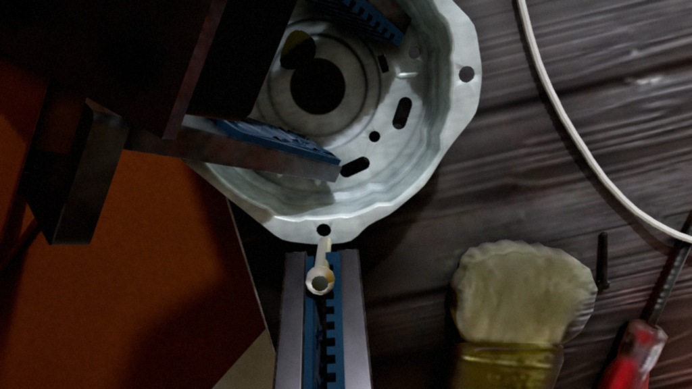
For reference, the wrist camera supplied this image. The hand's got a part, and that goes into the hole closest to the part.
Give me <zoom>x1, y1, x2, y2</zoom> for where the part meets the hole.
<zoom>280, 220, 380, 320</zoom>
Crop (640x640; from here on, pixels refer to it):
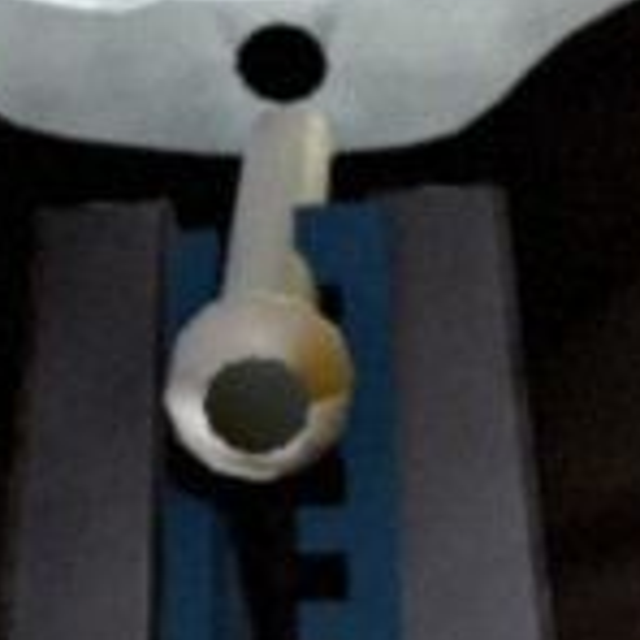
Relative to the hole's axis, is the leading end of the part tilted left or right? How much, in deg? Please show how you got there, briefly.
Leading end at x=289, y=138
30 mm back along its center line: x=257, y=403
If it were straight, that would be at x=251, y=390
The difference has a component of 8.0 px right
At about 25.75 px/mm, that's 8.0 / 25.75 = 0.3 mm
Its rear end leans asin(0.3 / 30) = 1° that way, so its leading end points left
Answer: 1° left
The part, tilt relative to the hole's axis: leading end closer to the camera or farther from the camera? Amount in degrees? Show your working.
If it were straight, the part would be seen about 19° from end-on
It's seen about 20° from end-on
Its rear end leans 20 - 19 = 1° farther from the camera, so its leading end points closer to the camera
Answer: 1° closer
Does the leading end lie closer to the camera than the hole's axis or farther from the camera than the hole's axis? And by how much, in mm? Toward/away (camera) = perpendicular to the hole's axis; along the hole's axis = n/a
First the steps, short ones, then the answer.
Leading end at x=289, y=138, hole at x=281, y=67
Gap along the axis ≈ 2.0 mm
Pushed straight in, it lands at x=291, y=125
Its miss has a component of 56.1 px farther from the camera
Scale that way ≈ 18.82 px/mm
Offset = 56.1 / 18.82 = 3.0 mm
Answer: 3.0 mm farther
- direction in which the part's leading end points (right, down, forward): [-0.01, -0.23, 0.97]
